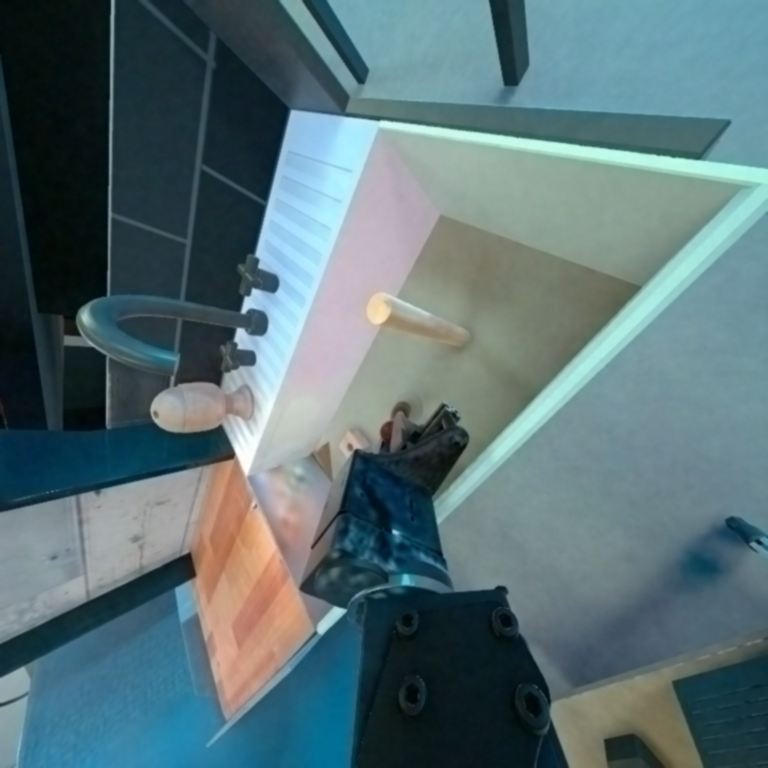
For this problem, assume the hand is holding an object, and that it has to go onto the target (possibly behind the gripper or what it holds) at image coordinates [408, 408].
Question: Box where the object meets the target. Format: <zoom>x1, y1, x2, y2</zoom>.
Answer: <zoom>360, 360, 460, 460</zoom>
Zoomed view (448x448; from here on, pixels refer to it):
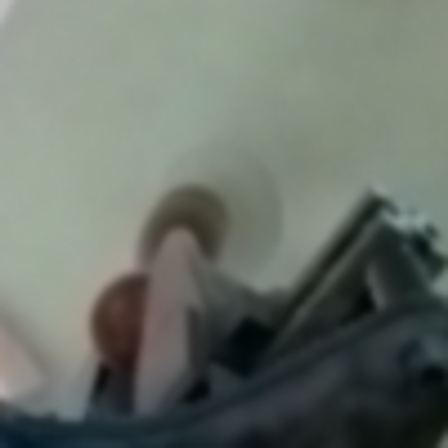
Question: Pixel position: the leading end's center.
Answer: (194, 218)
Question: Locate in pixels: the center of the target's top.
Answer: (215, 215)
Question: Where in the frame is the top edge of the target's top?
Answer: (197, 143)
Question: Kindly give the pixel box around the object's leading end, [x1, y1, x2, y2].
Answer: [157, 181, 232, 255]
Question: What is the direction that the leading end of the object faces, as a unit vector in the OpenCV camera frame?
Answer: [0.23, -0.18, 0.96]
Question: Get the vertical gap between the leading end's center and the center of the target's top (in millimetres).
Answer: 8.0 mm
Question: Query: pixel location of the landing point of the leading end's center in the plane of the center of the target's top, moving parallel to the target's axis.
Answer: (213, 214)
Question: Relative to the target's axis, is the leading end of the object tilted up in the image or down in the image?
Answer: up
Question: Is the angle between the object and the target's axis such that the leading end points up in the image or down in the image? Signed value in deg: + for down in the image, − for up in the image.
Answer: -14
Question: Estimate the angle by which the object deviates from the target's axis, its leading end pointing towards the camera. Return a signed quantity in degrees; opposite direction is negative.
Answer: -21
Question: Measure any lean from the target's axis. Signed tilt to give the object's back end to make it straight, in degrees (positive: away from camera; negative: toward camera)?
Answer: +21°
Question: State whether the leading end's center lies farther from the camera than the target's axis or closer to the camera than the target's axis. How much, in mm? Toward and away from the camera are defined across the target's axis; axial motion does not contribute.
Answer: farther, 0.5 mm
